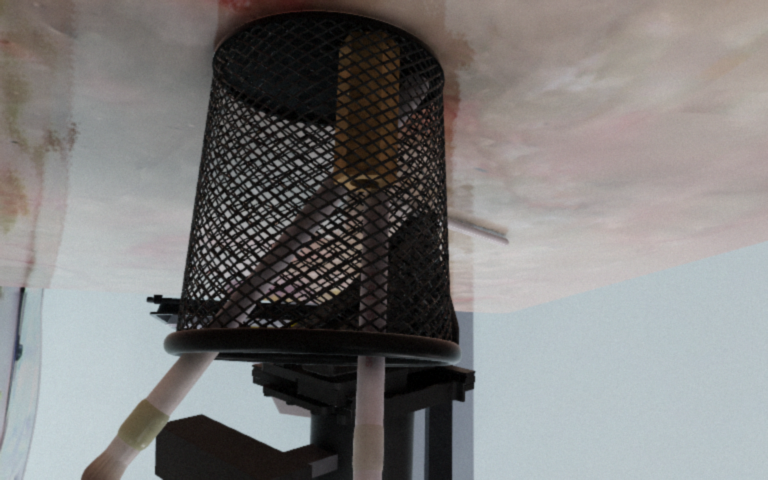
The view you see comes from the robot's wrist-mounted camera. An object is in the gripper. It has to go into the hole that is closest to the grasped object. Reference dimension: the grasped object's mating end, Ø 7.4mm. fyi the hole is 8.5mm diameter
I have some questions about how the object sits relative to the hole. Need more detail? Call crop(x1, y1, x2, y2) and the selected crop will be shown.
crop(310, 150, 430, 270)
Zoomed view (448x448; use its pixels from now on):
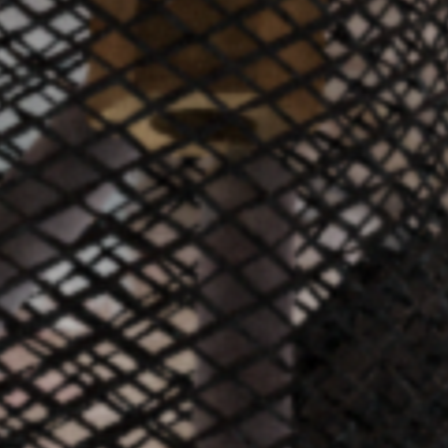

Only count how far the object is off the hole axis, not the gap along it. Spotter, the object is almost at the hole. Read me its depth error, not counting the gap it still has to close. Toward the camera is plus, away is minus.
-3.4 mm

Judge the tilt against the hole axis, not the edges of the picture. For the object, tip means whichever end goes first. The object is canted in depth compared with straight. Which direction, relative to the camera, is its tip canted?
Away from the camera

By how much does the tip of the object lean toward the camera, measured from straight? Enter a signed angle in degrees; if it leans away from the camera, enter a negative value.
-12°

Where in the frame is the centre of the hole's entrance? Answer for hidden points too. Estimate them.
(203, 125)

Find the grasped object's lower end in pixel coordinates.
(250, 150)

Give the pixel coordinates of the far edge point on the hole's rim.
(203, 141)

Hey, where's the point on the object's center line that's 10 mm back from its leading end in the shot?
(246, 263)

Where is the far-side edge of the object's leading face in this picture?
(249, 169)

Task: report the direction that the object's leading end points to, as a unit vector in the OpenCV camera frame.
[0.02, -0.91, 0.42]

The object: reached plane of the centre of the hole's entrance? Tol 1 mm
Yes

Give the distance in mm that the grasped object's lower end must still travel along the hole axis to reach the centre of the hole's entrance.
0.8 mm

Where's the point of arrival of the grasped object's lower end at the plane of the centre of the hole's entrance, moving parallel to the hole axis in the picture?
(250, 140)

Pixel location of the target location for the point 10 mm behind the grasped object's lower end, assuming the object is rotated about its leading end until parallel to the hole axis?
(246, 273)
